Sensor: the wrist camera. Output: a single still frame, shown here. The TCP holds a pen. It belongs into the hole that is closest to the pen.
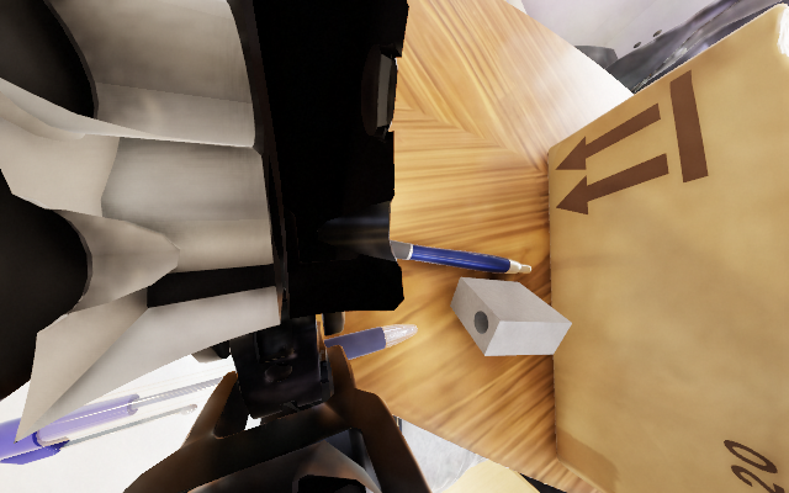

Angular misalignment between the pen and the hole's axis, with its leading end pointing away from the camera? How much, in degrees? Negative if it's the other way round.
2
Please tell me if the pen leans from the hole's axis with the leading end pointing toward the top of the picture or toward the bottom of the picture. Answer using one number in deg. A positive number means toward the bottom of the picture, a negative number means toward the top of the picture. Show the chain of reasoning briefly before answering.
Leading end at x=415, y=328
50 mm back along its center line: x=307, y=357
If it were straight, that would be at x=308, y=327
The difference has a component of 30.0 px toward the bottom of the picture
At about 2.59 px/mm, that's 30.0 / 2.59 = 11.6 mm
Its tail end leans asin(11.6 / 50) = 13° that way, so its leading end points toward the top of the picture
=> -13
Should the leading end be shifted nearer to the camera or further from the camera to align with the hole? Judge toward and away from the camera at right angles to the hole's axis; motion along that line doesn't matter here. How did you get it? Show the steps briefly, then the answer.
Leading end at x=415, y=328, hole at x=480, y=322
Gap along the axis ≈ 31.5 mm
Pushed straight in, it lands at x=470, y=329
Its miss has a component of 11.0 px further from the camera
Scale that way ≈ 1.21 px/mm
Offset = 11.0 / 1.21 = 9.1 mm
=> nearer
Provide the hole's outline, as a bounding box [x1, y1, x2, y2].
[474, 310, 488, 334]
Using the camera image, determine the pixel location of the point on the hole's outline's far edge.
x=474, y=322
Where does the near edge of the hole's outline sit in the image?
x=488, y=322
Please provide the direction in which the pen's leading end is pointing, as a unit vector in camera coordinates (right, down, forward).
[0.92, -0.10, 0.38]
